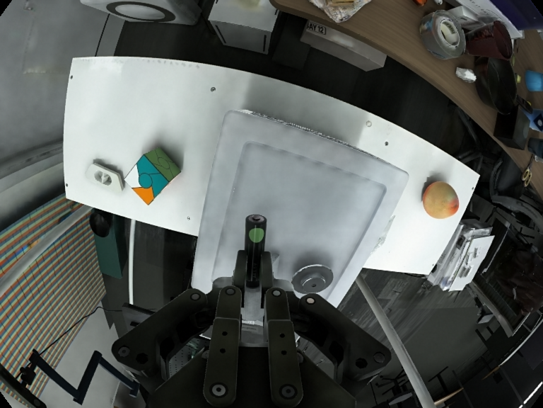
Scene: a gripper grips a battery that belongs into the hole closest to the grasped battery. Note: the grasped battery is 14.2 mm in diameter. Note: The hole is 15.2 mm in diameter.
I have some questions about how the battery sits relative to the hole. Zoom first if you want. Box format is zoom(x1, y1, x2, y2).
zoom(190, 210, 310, 330)
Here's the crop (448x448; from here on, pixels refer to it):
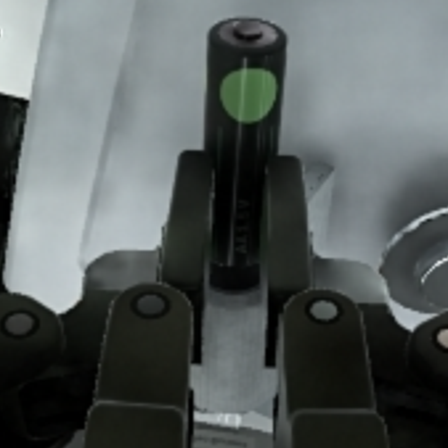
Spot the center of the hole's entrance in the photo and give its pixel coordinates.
[232, 267]
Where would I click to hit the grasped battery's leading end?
[235, 246]
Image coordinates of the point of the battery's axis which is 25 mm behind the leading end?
[240, 147]
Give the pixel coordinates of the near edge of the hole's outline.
[231, 291]
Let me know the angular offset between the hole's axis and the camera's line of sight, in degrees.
47°
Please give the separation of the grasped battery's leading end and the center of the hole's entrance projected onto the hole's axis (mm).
13.6 mm
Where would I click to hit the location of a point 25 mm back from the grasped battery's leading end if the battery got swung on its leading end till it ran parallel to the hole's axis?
[241, 148]
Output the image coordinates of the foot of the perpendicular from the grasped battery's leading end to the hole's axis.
[235, 221]
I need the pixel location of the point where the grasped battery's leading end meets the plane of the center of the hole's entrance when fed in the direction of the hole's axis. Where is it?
[232, 292]
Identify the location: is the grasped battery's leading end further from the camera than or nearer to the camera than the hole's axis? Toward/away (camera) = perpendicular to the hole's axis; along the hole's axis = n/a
nearer
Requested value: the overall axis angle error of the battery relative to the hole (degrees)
0°
